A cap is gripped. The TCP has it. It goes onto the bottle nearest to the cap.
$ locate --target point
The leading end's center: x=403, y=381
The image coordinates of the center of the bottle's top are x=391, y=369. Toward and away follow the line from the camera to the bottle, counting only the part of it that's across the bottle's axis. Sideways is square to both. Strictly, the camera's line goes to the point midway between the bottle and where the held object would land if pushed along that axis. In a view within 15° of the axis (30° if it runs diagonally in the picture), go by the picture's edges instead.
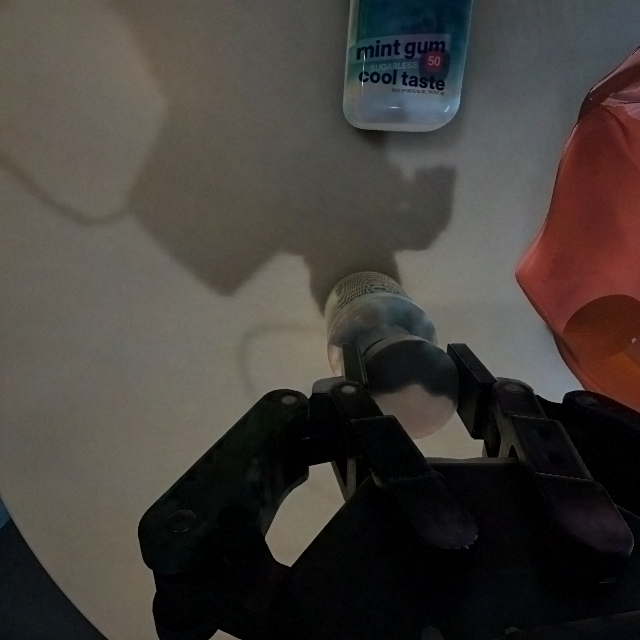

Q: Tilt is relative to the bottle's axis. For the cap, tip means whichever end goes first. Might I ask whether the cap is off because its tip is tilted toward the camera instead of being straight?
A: No
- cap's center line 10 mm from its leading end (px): x=408, y=388
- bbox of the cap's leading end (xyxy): [355, 334, 451, 427]
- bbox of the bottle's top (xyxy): [356, 336, 425, 400]
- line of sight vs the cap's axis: 19 degrees
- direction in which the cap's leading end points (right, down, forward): [0.01, -0.11, 0.99]
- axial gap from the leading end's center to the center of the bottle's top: 15.3 mm
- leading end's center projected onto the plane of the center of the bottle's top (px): x=396, y=366
